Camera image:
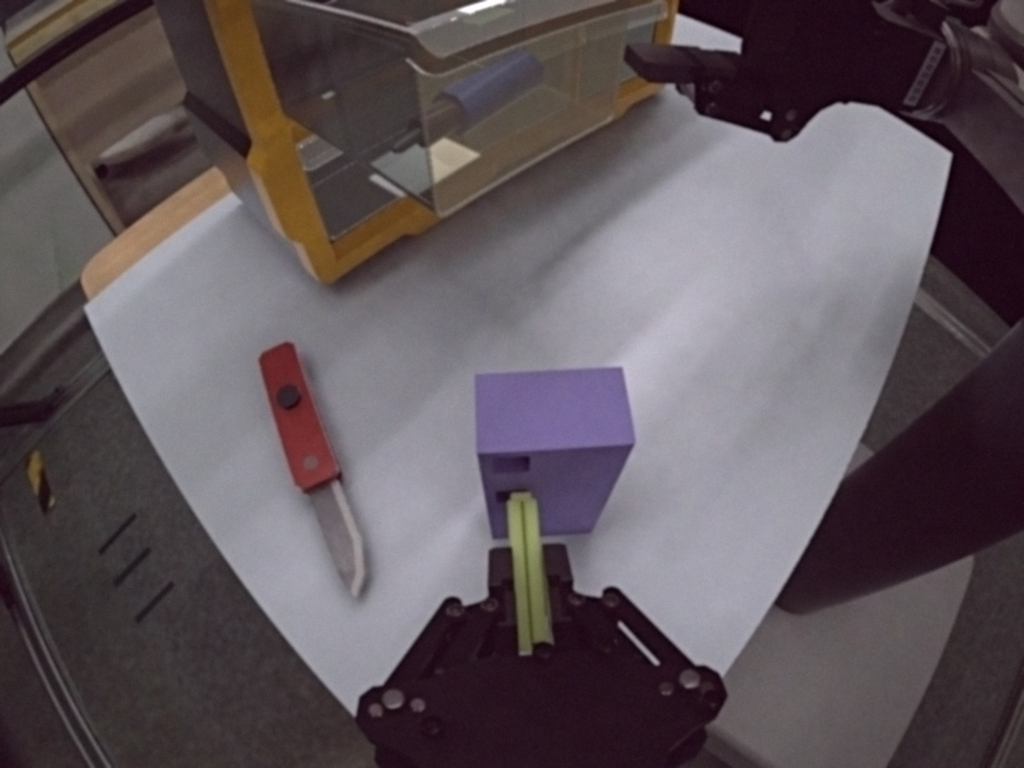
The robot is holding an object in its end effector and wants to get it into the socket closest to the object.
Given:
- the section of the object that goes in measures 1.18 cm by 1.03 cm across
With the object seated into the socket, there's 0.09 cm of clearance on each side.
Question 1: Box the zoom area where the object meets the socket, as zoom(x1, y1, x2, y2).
zoom(430, 440, 620, 630)
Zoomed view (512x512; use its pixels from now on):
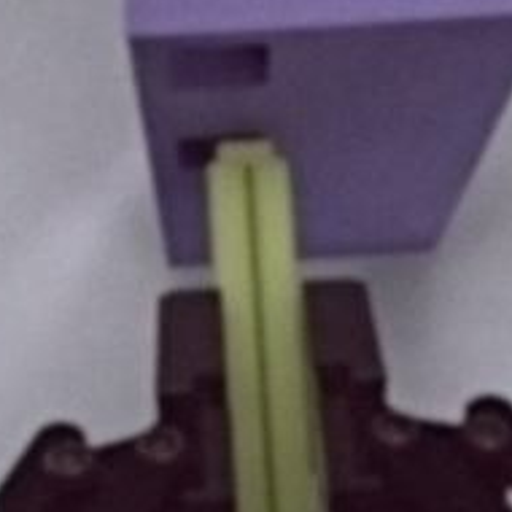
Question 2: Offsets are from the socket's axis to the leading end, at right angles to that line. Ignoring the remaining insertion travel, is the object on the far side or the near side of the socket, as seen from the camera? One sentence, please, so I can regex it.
It is on the near side.
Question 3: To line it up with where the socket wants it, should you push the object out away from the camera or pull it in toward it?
Push out
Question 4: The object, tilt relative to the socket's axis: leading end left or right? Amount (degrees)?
left, 0.2°
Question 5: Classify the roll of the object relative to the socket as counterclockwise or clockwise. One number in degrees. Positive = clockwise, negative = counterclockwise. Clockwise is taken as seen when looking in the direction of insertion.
-0.2
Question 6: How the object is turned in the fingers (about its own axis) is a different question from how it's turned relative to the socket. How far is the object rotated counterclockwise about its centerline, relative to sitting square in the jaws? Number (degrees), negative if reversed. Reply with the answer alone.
0.1
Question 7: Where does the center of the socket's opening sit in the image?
(220, 151)
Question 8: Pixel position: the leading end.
(244, 150)
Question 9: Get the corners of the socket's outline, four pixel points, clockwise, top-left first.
(174, 137), (265, 132), (263, 164), (178, 169)
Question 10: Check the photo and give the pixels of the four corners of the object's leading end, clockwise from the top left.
(216, 141), (272, 137), (270, 159), (217, 162)
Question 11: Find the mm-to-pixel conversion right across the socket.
7.2
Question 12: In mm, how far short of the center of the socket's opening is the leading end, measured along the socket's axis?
2.3 mm
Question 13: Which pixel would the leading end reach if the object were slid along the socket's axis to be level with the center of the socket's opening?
(243, 134)
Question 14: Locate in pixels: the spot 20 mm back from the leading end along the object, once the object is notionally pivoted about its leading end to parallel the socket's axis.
(253, 296)
